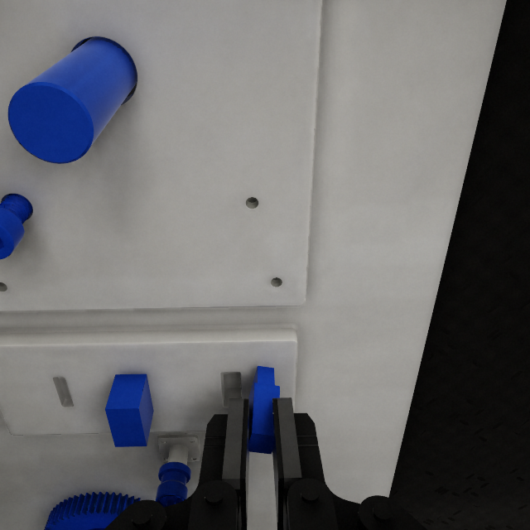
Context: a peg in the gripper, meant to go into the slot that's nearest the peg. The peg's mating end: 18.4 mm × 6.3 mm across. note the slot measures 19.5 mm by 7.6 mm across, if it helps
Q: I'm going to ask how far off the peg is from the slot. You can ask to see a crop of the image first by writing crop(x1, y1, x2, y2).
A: crop(190, 320, 320, 450)
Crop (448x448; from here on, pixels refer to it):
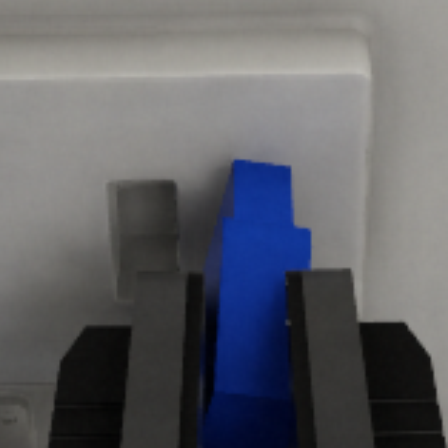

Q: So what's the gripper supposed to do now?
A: Twist the peg 11.8° counterclockwise, as seen from its back end. Move the peg 11.2 mm left and 5.4 mm to the far side. Then guide it straight in.

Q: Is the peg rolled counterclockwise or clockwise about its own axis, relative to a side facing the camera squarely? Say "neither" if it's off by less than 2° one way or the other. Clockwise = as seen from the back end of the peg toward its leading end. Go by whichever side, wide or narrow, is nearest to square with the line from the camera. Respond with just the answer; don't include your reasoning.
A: clockwise
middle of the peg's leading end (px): (245, 221)
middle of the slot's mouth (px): (144, 243)
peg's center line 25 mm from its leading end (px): (247, 413)
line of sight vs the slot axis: 48.0°
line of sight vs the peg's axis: 46.9°
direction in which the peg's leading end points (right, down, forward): [-0.02, -0.55, 0.83]
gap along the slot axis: 1.8 mm
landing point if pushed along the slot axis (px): (245, 209)
